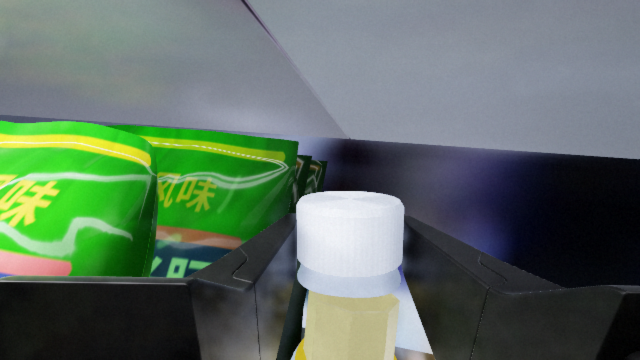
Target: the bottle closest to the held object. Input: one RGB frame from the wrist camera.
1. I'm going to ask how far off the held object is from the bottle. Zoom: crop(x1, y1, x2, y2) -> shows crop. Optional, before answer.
crop(250, 140, 450, 340)
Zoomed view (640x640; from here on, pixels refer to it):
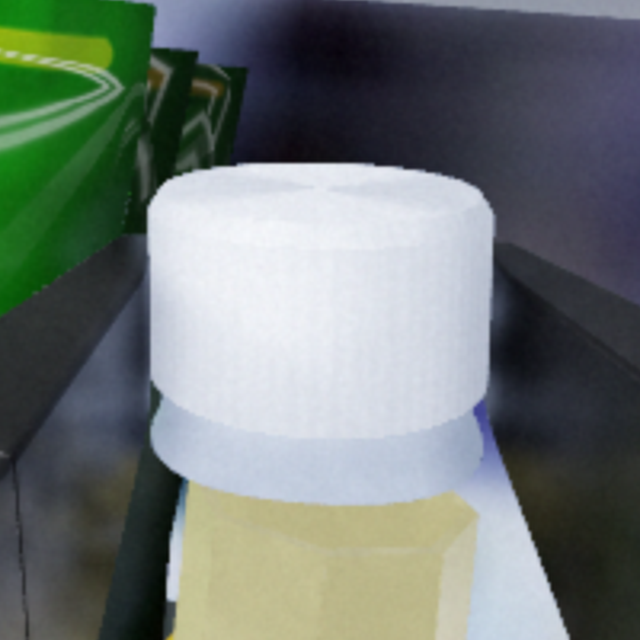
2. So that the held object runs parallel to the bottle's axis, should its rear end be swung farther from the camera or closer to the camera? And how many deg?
farther, 7°
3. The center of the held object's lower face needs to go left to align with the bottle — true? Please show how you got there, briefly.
Bottom at (315, 420), bottle at (330, 490)
Gap along the axis ≈ 6.6 mm
Pushed straight on, it lands at (309, 478)
Its miss has a component of 22.6 px left
Scale that way ≈ 9.15 px/mm
Offset = 22.6 / 9.15 = 2.5 mm
Answer: no
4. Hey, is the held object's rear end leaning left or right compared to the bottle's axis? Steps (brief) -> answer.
Bottom at (315, 420)
20 mm back along its center line: (317, 245)
If it were straight, that would be at (332, 242)
The difference has a component of 14.2 px left
At about 9.13 px/mm, that's 14.2 / 9.13 = 1.6 mm
Its rear end leans asin(1.6 / 20) = 5° that way, so its bottom points right
Answer: left
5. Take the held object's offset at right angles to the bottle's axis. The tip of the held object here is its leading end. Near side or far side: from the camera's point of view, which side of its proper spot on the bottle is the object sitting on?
Far side
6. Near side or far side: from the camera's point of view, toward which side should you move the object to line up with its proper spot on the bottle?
Near side
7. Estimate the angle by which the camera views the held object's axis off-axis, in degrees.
66°
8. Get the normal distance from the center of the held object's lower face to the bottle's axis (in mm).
3.5 mm
